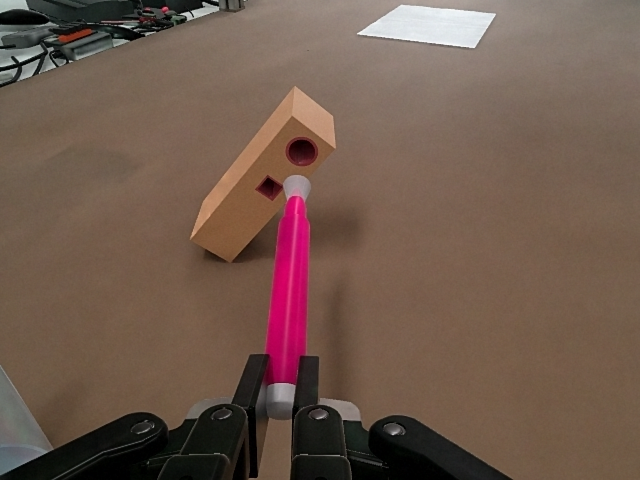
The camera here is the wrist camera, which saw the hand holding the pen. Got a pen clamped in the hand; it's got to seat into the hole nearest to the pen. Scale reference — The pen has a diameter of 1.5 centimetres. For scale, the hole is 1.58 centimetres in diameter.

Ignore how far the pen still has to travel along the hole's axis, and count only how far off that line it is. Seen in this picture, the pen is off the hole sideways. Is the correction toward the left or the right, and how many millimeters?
Toward the right, 1.7 mm
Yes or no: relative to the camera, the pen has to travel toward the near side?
Yes
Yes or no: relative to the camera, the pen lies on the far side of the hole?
Yes
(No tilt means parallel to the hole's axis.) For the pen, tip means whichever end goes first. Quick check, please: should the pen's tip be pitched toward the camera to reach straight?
No
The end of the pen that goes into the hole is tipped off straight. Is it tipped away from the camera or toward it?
toward
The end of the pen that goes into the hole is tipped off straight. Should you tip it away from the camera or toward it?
away
